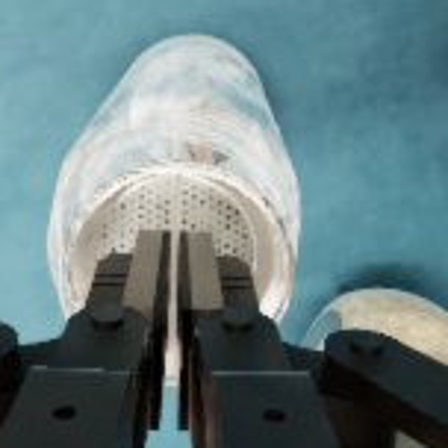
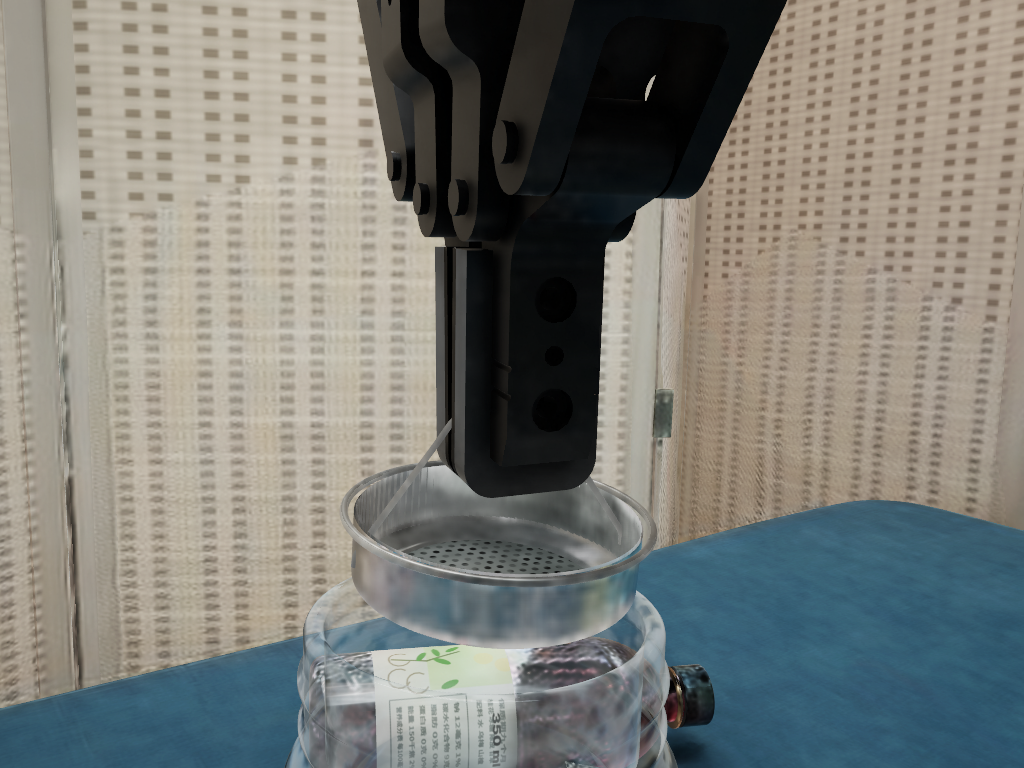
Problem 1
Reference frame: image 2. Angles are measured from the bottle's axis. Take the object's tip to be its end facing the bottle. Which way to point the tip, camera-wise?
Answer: Toward the camera.

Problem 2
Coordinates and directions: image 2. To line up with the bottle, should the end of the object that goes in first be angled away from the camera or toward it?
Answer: toward

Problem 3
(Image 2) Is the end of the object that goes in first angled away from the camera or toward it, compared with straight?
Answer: away

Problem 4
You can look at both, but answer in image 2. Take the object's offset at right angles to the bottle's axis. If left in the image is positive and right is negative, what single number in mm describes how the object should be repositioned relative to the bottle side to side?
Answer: +1.1 mm

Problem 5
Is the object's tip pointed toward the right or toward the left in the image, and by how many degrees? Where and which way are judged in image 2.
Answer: Toward the left, 3°
